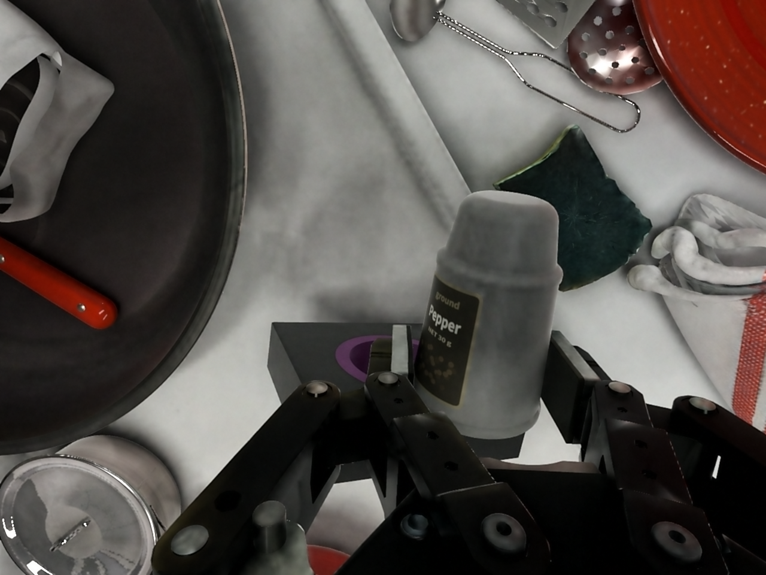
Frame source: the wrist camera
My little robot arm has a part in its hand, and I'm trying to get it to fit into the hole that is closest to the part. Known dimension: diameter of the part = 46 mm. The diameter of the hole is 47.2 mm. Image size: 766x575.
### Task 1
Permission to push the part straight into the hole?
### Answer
No. Swing the part's back end 2 degrees right and 8 degrees away from the camera, pivoting on its leading end. Shift the part 28.3 mm left and 29.2 mm away from the camera. Then slide it straight in.
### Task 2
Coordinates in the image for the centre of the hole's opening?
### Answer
(404, 361)
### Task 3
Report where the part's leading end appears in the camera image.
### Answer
(472, 395)
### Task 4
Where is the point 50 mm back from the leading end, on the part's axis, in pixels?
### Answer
(498, 262)
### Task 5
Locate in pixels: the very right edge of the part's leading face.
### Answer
(539, 408)
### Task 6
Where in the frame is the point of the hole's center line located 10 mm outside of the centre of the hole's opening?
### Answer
(408, 340)
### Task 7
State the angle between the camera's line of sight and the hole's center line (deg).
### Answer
67 degrees
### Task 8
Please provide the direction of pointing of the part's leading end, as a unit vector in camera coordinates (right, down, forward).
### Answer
[-0.09, 0.92, 0.38]
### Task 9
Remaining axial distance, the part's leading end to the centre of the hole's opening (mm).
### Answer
5.7 mm
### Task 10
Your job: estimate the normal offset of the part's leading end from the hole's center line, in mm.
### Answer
40.6 mm
